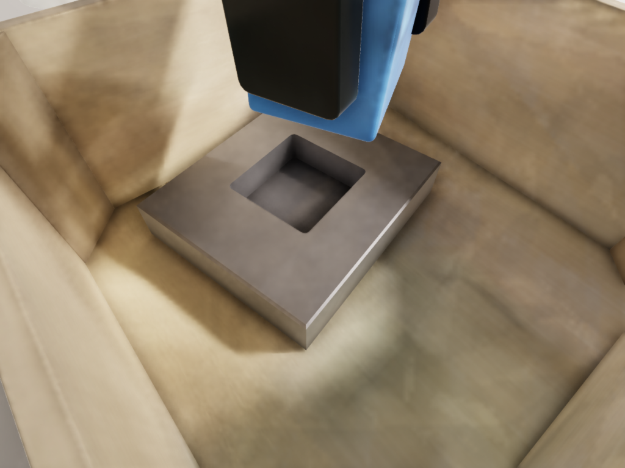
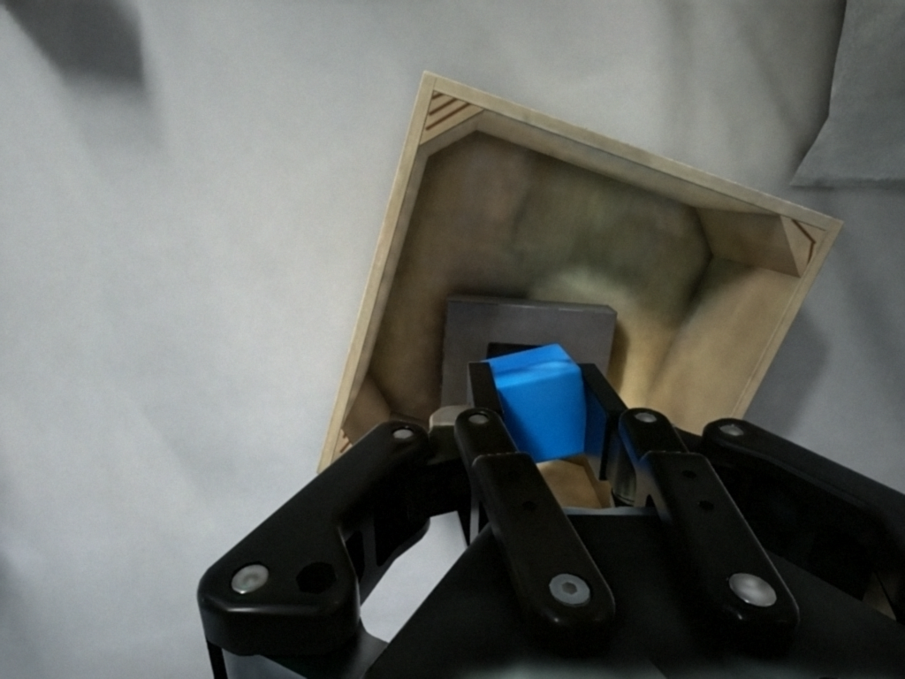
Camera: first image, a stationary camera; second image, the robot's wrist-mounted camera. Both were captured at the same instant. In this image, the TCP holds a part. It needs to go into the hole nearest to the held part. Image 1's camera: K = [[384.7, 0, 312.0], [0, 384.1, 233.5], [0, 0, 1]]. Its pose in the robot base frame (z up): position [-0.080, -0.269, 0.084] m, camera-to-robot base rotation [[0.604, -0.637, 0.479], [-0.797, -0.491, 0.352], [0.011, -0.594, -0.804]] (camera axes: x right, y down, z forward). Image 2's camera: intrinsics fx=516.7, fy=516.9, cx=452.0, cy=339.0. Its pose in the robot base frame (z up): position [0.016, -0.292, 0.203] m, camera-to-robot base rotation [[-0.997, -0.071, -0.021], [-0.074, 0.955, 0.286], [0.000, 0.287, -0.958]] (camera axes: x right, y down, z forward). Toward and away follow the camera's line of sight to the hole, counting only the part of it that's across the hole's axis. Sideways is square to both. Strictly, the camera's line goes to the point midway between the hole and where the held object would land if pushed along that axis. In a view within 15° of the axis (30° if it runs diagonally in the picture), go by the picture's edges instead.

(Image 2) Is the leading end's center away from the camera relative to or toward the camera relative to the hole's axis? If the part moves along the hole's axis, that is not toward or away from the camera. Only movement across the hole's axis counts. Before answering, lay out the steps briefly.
Image 2: leading end at (524, 388), hole at (520, 377)
Image 1: leading end at (330, 88), hole at (298, 178)
Let g be the gap along the axis, d the offset away from image 2's camera, and s the offset to the right in image 2
s ≈ -0.2 mm
In image 2 it looks 4.2 mm out along the axis: 0.38 g + 0.93 d = 4.2
In image 1 it looks 20.2 mm out along the axis: 0.7 g + 0.18 d - 0.69 s = 20.2
Solving: g = 30.7 mm, d = -8.0 mm
Answer: toward
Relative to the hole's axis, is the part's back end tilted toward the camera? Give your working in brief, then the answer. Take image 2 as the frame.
If it were straight, the part would be seen about 23° from end-on
It's seen about 22° from end-on
Its back end leans 23 - 22 = 1° toward the camera, so its leading end points away from the camera
Answer: yes
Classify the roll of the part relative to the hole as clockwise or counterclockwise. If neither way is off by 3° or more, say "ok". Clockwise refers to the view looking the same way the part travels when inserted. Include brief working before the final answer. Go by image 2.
Across its leading end, its midline runs from (483, 398) to (565, 379)
Matched to the hole, that would run from (483, 386) to (565, 391)
So it's rolled about 17° counterclockwise
Answer: counterclockwise
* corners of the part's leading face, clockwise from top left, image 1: (297, 41), (404, 67), (372, 146), (247, 112)
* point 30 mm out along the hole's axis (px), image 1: (296, 86)
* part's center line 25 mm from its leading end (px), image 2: (537, 416)
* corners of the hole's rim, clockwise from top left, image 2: (487, 341), (561, 347), (552, 411), (481, 406)
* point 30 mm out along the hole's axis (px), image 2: (531, 407)
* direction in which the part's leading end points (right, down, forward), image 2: [-0.03, -0.24, 0.97]
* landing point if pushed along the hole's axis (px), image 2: (514, 360)
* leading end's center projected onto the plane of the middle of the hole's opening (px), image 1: (325, 182)
